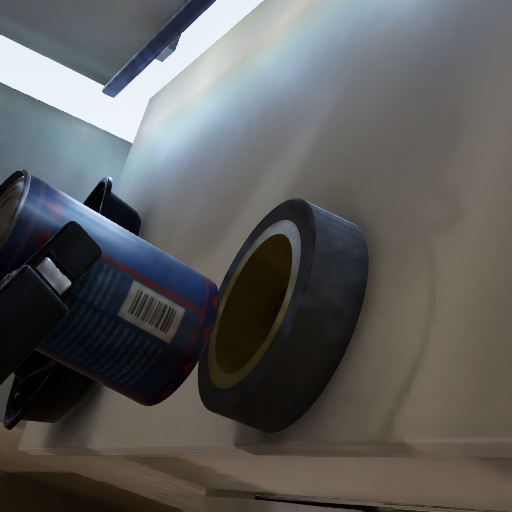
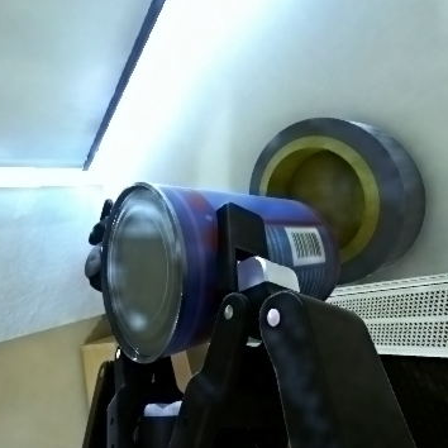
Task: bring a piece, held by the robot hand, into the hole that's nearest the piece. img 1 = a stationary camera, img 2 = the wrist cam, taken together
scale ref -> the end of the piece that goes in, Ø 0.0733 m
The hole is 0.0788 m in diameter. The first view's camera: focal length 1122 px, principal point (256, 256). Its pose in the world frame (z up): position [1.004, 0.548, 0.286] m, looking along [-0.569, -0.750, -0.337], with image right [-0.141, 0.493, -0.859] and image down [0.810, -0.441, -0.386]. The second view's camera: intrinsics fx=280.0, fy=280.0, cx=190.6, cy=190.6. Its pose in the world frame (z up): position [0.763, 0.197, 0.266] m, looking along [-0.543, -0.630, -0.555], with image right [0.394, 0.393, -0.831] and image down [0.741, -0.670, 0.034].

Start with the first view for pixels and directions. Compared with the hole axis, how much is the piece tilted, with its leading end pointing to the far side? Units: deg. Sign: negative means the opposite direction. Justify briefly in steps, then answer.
If it were straight, the piece would be seen about 72° from end-on
It's seen about 67° from end-on
Its back end leans 72 - 67 = 5° to the near side, so its leading end points to the far side
=> 5
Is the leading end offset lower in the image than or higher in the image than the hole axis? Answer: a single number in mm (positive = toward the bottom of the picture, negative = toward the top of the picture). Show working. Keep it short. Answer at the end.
Leading end at (177, 342), hole at (252, 303)
Gap along the axis ≈ 28.3 mm
Pushed straight in, it lands at (224, 361)
Its miss has a component of 64.6 px toward the bottom of the picture
Scale that way ≈ 1.91 px/mm
Offset = 64.6 / 1.91 = 33.8 mm
=> 33.8
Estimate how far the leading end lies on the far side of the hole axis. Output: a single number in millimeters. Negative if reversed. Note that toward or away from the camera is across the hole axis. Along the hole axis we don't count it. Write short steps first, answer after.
The first view: leading end at (177, 342), hole at (252, 303)
The second view: leading end at (285, 253), hole at (307, 201)
Let g be the gap along the axis, d the offset away from the first view's camera, and s the offset downward in the first view
s ≈ 33.8 mm
In the first view it looks 27.6 mm out along the axis: 0.94 g + 0.35 d - 0.01 s = 27.6
In the second view it looks 17.8 mm out along the axis: 0.56 g + 0.83 d - 0.04 s = 17.8
Solving: g = 28.2 mm, d = 4.0 mm
=> 4.0
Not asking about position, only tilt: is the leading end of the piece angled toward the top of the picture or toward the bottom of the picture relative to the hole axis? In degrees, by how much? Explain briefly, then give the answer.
Leading end at (177, 342)
50 mm back along its center line: (96, 297)
If it were straight, that would be at (89, 306)
The difference has a component of 11.0 px toward the top of the picture
At about 2.01 px/mm, that's 11.0 / 2.01 = 5.5 mm
Its back end leans asin(5.5 / 50) = 6° that way, so its leading end points toward the bottom of the picture
=> 6° down
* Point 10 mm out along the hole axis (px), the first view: (235, 295)
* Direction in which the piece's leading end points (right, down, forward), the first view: [0.78, 0.48, 0.41]
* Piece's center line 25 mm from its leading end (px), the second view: (262, 255)
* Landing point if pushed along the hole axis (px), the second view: (310, 247)
